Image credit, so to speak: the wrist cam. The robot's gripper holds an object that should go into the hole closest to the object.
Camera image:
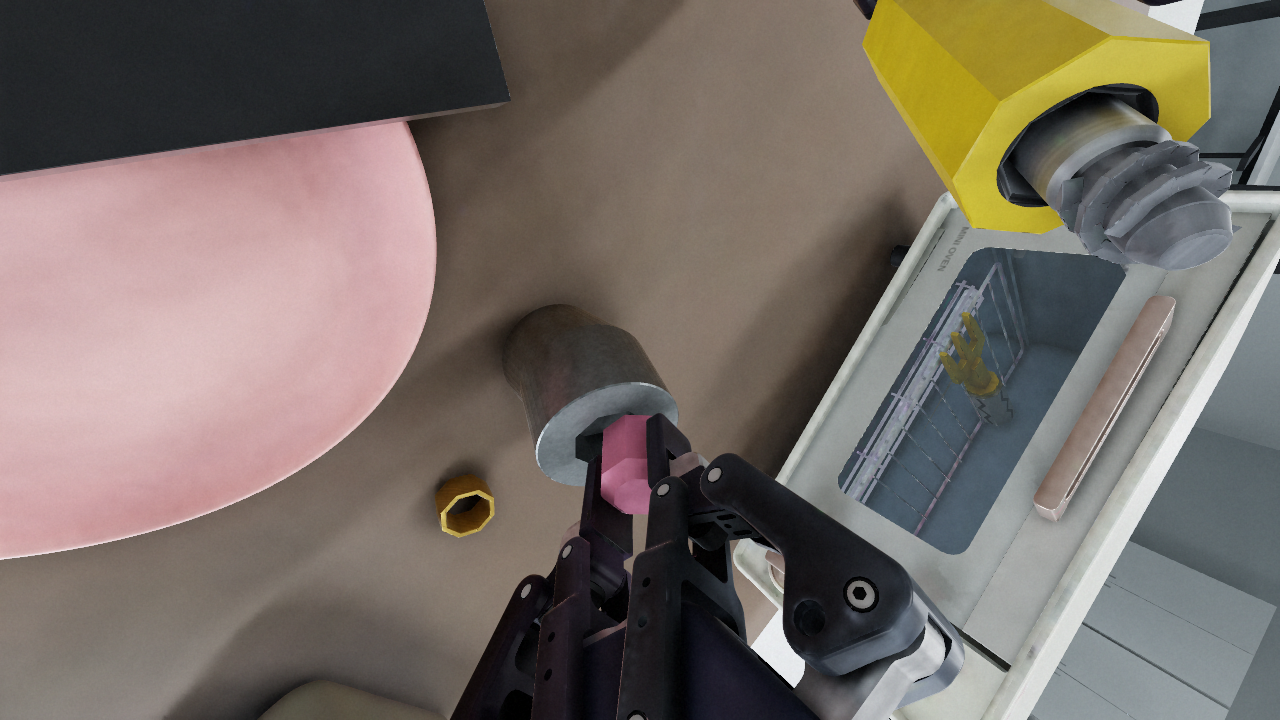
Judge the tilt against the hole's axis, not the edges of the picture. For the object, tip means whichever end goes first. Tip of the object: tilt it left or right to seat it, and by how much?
Left by 15°

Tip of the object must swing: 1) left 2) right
1

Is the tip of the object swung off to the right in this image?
Yes.

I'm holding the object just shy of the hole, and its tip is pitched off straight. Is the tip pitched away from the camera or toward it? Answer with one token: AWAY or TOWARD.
AWAY

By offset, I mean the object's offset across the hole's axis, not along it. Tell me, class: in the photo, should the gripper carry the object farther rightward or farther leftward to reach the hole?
It should carry it farther leftward.

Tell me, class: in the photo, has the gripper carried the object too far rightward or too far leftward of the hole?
It has carried it too far rightward.

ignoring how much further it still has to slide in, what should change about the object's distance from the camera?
make it farther

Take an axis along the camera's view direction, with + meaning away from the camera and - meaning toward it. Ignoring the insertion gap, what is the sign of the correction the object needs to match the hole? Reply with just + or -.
+

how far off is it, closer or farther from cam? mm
closer, 1.5 mm
